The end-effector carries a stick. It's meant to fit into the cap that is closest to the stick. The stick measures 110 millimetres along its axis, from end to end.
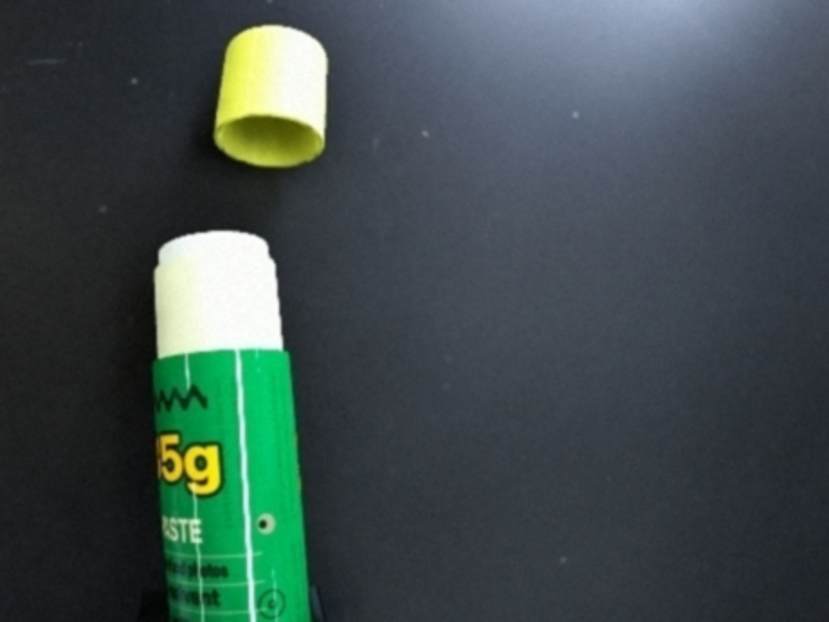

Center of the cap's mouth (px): (268, 142)
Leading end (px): (213, 248)
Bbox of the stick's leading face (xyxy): [158, 230, 267, 264]
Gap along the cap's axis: 3.73 cm
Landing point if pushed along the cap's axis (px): (230, 108)
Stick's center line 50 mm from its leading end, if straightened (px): (186, 473)
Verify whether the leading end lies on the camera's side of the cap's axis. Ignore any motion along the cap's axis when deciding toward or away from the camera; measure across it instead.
Yes
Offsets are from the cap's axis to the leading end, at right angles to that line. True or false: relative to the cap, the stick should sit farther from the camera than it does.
True
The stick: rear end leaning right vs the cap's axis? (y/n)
Yes
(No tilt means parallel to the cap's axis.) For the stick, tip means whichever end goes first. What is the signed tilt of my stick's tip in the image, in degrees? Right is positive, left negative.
-10.3°
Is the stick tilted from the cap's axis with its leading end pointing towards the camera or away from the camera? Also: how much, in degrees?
Towards, 0.6°
